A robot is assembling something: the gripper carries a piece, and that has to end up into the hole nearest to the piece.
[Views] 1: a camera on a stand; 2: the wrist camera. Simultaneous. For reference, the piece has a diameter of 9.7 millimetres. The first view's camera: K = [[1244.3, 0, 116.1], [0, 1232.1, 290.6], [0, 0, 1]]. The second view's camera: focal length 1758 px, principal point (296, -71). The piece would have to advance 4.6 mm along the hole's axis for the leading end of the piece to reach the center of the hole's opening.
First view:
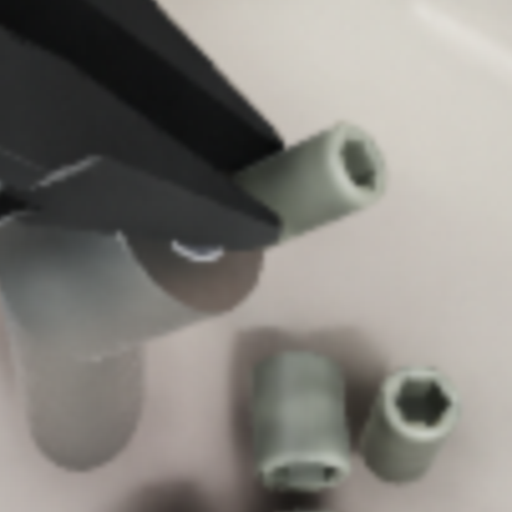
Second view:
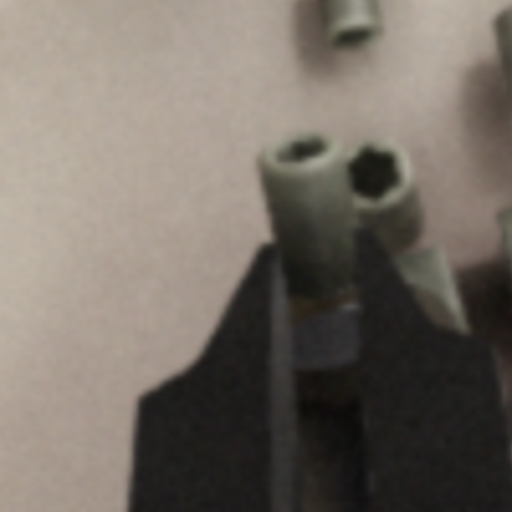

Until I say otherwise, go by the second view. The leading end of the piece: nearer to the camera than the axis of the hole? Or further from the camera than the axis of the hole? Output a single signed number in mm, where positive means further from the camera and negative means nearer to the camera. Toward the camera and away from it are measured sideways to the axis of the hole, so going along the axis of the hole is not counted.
5.5

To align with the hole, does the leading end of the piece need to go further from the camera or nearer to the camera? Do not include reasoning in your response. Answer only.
nearer
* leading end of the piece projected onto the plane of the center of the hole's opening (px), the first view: (222, 224)
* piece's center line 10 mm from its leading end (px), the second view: (309, 201)
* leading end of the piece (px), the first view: (251, 212)
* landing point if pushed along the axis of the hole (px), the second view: (333, 314)
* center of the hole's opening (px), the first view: (190, 207)
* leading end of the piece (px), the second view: (325, 278)
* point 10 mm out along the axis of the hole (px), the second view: (319, 257)
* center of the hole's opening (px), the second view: (337, 337)
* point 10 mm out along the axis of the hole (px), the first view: (254, 178)
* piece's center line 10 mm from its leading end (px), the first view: (315, 182)

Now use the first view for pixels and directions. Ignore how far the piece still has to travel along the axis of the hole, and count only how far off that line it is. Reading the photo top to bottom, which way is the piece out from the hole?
Toward the bottom
